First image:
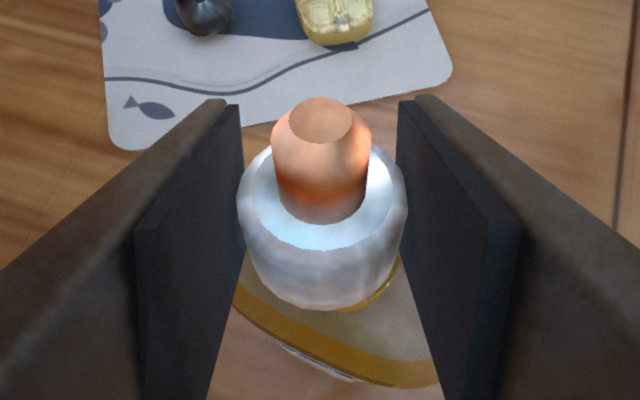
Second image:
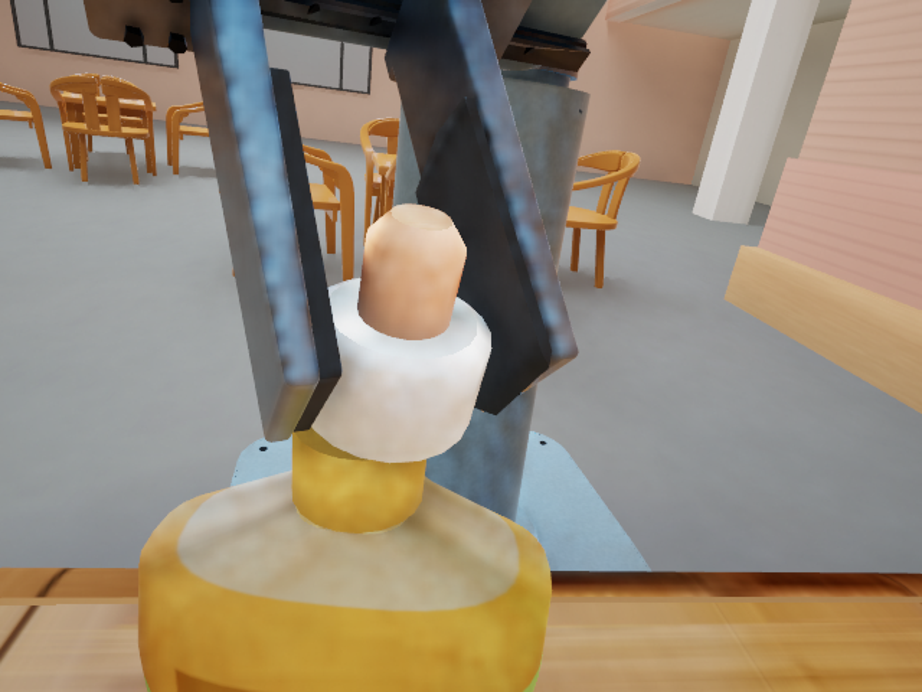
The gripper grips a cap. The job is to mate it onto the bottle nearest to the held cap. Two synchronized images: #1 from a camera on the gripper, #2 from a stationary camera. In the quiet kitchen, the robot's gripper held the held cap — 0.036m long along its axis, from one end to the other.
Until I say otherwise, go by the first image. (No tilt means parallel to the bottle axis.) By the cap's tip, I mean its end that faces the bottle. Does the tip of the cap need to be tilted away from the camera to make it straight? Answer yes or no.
yes
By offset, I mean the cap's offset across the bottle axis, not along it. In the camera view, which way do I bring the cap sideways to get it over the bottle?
To the right
